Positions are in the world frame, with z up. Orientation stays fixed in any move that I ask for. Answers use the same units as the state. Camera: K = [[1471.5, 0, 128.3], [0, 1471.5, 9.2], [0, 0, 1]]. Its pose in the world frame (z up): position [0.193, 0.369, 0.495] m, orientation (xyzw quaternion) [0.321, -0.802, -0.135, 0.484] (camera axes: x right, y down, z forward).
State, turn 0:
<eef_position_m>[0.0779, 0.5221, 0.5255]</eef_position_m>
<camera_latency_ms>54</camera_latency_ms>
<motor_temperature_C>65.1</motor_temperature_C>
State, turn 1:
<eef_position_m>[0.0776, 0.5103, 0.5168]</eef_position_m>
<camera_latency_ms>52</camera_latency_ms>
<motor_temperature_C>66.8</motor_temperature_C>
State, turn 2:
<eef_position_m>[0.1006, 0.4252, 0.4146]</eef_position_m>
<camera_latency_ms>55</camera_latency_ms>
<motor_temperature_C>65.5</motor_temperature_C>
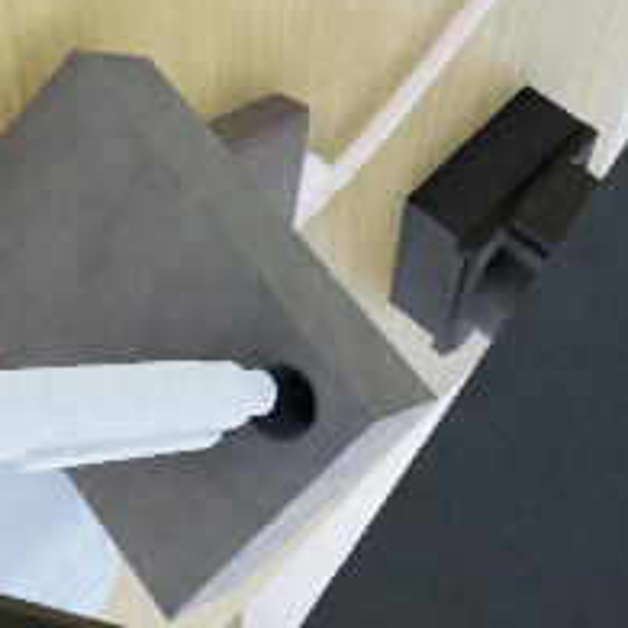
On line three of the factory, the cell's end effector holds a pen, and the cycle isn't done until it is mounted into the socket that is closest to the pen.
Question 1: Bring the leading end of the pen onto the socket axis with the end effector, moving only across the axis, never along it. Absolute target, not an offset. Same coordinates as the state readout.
[0.1008, 0.4247, 0.4178]
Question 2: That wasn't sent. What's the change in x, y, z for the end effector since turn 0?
[0.0227, -0.0969, -0.1109]
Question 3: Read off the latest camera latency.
55 ms
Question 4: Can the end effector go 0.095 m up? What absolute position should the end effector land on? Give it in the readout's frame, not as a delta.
[0.1006, 0.4252, 0.5096]
